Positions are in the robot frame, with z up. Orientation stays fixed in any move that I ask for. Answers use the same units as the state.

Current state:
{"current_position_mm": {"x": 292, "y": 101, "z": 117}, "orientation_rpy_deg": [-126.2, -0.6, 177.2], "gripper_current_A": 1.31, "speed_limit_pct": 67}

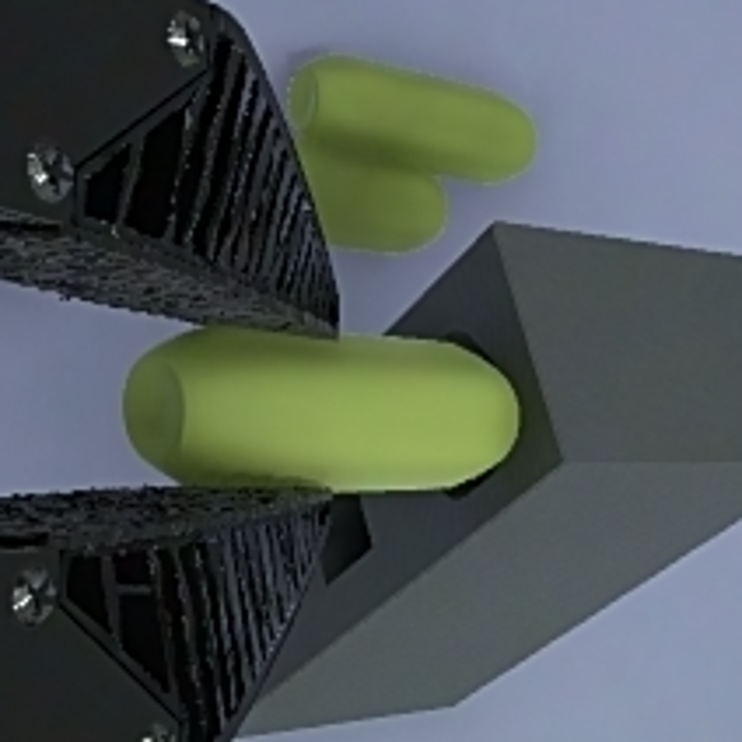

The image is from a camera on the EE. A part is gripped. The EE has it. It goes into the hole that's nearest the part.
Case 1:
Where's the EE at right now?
{"x": 292, "y": 101, "z": 117}
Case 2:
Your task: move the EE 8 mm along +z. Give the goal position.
{"x": 292, "y": 101, "z": 125}
